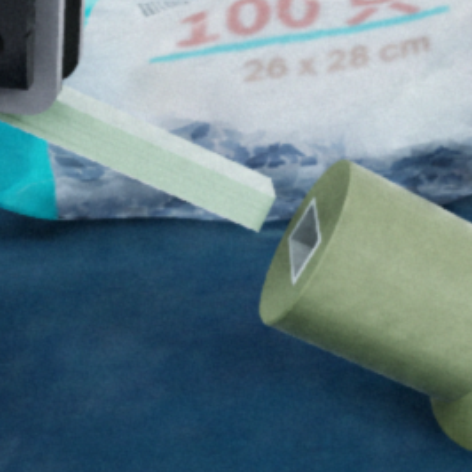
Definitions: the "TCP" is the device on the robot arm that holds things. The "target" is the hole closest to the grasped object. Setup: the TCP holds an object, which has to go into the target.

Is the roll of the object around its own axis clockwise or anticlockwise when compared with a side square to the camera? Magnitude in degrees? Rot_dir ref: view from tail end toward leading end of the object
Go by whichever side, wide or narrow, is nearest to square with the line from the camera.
11° clockwise

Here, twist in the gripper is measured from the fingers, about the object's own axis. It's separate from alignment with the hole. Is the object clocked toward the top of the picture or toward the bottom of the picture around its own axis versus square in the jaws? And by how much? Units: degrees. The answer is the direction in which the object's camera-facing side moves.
9° up

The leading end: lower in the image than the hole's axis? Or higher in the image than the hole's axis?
Higher

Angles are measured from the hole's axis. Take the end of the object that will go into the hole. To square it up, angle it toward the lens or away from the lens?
Away from the lens

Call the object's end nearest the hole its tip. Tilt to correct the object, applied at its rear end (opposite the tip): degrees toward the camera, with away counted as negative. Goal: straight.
3°

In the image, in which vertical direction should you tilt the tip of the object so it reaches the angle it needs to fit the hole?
Down

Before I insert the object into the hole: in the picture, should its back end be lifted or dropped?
Lifted

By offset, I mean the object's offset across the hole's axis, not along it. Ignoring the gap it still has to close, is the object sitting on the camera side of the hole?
No

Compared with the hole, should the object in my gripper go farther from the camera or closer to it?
It should go closer to the camera.

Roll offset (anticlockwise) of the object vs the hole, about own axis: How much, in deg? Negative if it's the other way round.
9

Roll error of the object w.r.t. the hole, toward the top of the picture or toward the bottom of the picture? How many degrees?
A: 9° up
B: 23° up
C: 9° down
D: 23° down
A
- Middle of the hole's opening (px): [304, 239]
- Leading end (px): [264, 204]
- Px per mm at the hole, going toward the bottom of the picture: 4.7
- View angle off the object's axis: 81°
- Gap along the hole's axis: 10.3 mm
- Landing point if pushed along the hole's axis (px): [306, 224]
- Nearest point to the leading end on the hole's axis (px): [261, 218]
